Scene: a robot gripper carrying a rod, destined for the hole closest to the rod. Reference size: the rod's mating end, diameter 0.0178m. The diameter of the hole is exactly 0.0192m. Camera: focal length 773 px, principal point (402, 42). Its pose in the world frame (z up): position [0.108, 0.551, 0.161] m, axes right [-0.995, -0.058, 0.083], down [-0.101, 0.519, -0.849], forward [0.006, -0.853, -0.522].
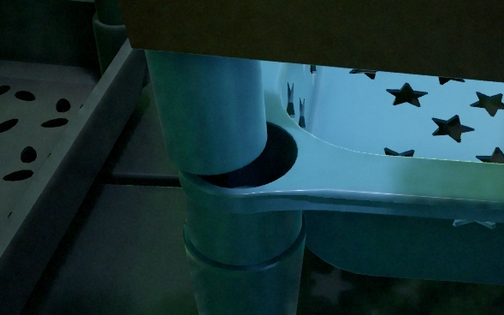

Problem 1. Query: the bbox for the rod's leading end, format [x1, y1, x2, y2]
[167, 118, 267, 179]

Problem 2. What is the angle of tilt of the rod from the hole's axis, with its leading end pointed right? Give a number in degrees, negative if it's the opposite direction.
+4

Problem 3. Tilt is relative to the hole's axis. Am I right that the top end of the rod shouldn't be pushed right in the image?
No

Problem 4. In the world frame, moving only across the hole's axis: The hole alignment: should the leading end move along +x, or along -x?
-x

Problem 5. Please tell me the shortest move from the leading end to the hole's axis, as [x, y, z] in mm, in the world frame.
[-4.1, -1.8, 0.0]

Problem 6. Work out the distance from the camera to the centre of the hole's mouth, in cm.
14.5 cm

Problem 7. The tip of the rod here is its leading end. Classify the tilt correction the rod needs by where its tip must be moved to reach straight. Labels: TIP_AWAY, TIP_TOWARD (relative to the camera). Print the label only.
TIP_AWAY

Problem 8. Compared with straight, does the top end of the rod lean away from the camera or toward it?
away

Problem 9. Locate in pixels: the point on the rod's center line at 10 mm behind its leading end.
(211, 101)

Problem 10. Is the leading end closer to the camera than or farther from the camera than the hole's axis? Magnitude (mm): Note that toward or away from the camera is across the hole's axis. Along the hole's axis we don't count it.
0.6 mm closer

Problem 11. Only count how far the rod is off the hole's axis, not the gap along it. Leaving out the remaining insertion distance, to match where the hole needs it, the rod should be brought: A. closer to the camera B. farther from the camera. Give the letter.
B

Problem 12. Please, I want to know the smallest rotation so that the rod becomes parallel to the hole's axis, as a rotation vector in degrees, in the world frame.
[-1, -5, 0]

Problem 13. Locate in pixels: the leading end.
(218, 147)

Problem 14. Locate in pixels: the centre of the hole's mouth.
(243, 151)

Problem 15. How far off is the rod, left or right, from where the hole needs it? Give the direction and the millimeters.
4.4 mm left

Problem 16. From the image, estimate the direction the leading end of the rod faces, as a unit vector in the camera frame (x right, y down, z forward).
[0.00, 0.87, 0.50]
